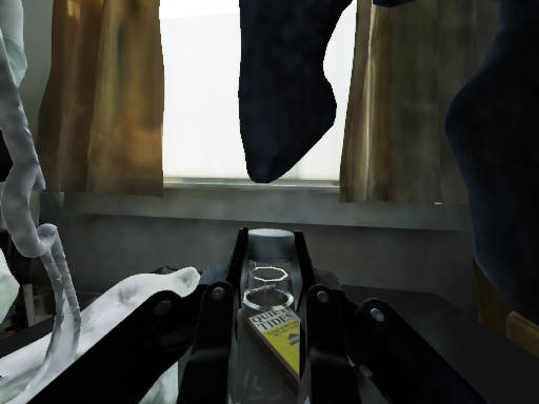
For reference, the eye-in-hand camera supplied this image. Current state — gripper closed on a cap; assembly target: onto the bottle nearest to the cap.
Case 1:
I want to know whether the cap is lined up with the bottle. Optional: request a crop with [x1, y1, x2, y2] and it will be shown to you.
[220, 200, 330, 310]
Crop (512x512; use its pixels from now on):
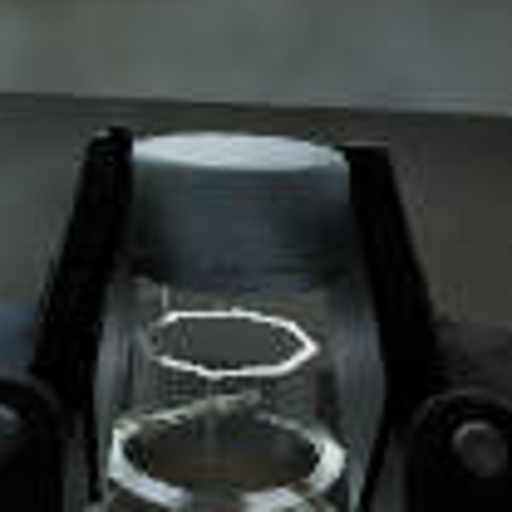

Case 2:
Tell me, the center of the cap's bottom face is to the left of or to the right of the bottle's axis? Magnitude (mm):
right, 0.6 mm

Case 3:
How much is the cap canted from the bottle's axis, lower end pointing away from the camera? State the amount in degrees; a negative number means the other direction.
1
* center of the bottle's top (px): (225, 339)
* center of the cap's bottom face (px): (233, 260)
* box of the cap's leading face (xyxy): [119, 231, 347, 297]
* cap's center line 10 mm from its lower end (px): (237, 181)
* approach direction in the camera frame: [-0.04, 1.00, -0.02]
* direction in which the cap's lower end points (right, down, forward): [-0.05, 1.00, -0.01]
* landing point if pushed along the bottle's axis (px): (230, 340)
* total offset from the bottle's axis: 0.6 mm
